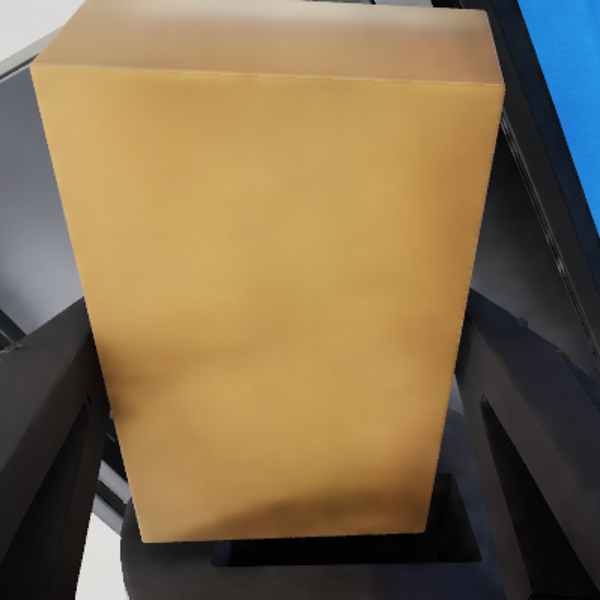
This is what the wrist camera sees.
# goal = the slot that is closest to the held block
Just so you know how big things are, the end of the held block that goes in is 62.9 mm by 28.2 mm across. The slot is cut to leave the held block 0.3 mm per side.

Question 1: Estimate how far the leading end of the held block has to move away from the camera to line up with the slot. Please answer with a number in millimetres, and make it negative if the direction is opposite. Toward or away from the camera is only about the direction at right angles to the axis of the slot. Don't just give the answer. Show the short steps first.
Leading end at (286, 489), slot at (345, 516)
Gap along the axis ≈ 10.0 mm
Pushed straight in, it lands at (285, 516)
Its miss has a component of 4.6 px towards the camera
Scale that way ≈ 3.16 px/mm
Offset = 4.6 / 3.16 = 1.5 mm
Final answer: 1.5
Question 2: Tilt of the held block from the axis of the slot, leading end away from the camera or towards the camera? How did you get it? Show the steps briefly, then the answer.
Leading end at (286, 489)
50 mm back along its center line: (286, 327)
If it were straight, that would be at (293, 314)
The difference has a component of 12.7 px towards the camera
At about 2.97 px/mm, that's 12.7 / 2.97 = 4.3 mm
Its tail end leans asin(4.3 / 50) = 5° that way, so its leading end points away from the camera
Final answer: away
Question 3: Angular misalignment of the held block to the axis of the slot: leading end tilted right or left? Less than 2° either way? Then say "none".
none
